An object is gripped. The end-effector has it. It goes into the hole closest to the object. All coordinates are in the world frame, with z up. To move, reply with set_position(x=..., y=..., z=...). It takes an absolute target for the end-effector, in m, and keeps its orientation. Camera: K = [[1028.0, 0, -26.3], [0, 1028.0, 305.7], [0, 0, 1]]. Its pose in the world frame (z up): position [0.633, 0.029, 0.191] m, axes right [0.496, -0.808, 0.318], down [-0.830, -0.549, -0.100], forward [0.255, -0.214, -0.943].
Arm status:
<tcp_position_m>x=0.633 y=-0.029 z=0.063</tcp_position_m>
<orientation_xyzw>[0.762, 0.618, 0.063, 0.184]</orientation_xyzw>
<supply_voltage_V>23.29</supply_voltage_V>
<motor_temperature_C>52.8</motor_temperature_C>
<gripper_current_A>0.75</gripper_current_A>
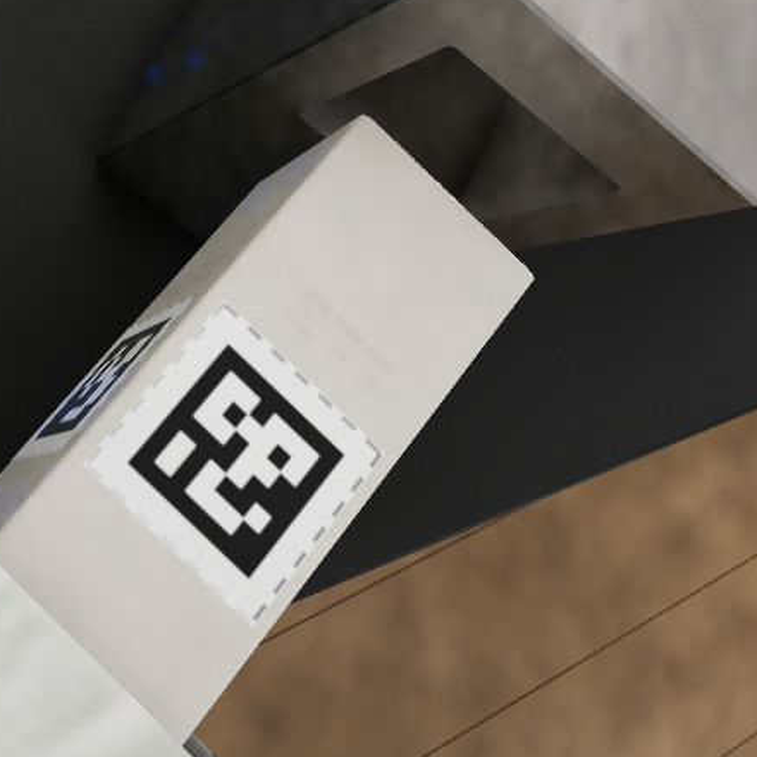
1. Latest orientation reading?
[0.762, 0.618, 0.063, 0.184]
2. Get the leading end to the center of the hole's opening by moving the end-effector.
set_position(x=0.647, y=-0.031, z=0.066)
